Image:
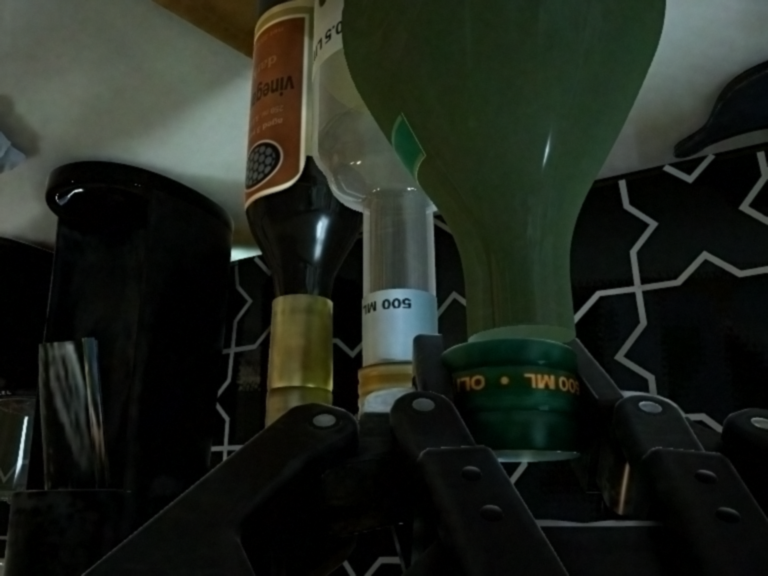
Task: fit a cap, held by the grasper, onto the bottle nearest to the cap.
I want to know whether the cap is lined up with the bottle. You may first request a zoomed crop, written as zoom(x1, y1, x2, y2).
zoom(350, 230, 630, 510)
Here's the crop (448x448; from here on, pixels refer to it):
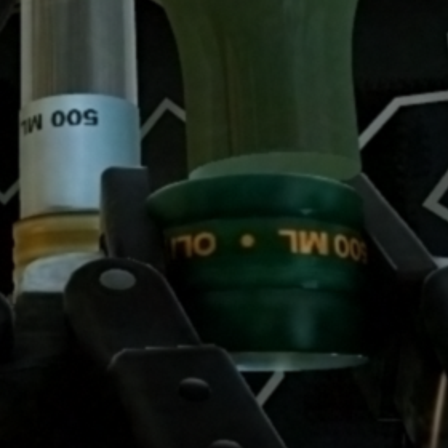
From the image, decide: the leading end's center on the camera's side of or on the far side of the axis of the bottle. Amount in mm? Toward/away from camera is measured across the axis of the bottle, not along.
4.4 mm to the camera's side
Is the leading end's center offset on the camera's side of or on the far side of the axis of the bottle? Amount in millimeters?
4.4 mm to the camera's side
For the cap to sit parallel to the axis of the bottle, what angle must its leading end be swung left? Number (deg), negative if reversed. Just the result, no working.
1
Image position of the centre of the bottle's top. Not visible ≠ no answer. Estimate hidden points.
(273, 174)
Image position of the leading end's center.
(250, 197)
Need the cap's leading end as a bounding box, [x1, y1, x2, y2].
[143, 170, 362, 220]
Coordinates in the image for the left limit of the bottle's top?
(187, 179)
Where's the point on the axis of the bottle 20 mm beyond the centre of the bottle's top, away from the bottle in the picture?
(284, 310)
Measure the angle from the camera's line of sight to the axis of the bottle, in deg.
76
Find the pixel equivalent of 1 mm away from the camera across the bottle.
1.6
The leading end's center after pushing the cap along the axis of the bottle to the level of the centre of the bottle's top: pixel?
(248, 168)
